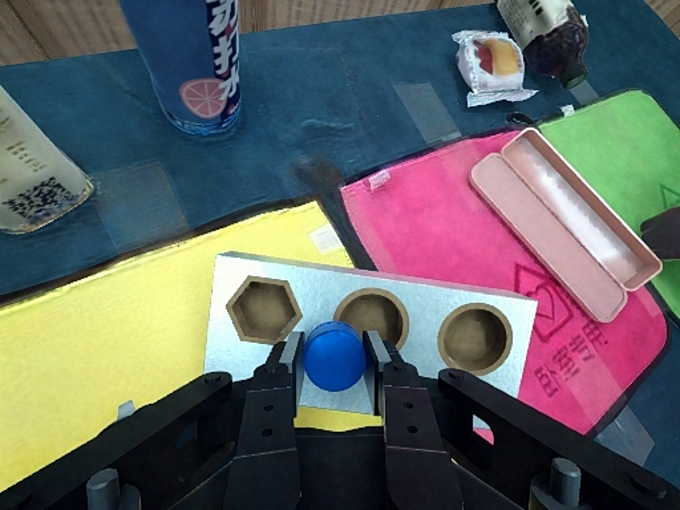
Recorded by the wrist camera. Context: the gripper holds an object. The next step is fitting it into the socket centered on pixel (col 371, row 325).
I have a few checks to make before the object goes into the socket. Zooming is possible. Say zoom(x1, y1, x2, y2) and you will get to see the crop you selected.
zoom(210, 220, 460, 470)
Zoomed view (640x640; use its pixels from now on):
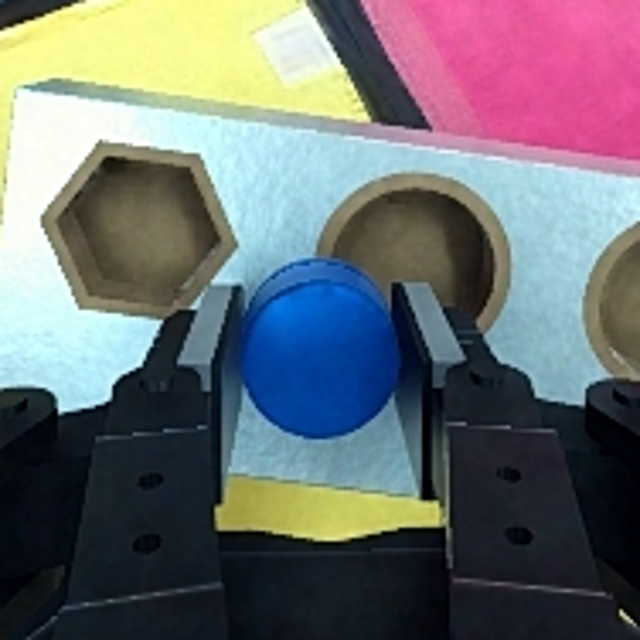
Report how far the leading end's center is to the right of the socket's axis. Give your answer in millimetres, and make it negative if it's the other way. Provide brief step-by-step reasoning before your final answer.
Leading end at (318, 330), socket at (413, 269)
Gap along the axis ≈ 4.9 mm
Pushed straight in, it lands at (318, 320)
Its miss has a component of 102.4 px to the left
Scale that way ≈ 4.84 px/mm
Offset = 102.4 / 4.84 = 21.2 mm
=> -21.2
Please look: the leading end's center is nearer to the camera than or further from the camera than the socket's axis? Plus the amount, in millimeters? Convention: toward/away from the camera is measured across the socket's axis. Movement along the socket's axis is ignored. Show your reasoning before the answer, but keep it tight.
Leading end at (318, 330), socket at (413, 269)
Gap along the axis ≈ 4.9 mm
Pushed straight in, it lands at (318, 320)
Its miss has a component of 34.0 px further from the camera
Scale that way ≈ 4.68 px/mm
Offset = 34.0 / 4.68 = 7.3 mm
=> Further, 7.3 mm
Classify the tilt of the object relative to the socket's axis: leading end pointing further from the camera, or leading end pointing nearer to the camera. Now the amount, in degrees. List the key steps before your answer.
If it were straight, the object would be seen about 23° from end-on
It's seen about 19° from end-on
Its rear end leans 23 - 19 = 4° nearer to the camera, so its leading end points further from the camera
=> Further, 4 degrees
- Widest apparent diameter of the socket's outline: 166 px
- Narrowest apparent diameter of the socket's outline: 160 px
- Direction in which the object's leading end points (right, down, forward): [-0.03, -0.02, 1.00]
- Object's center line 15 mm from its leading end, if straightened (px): (318, 364)
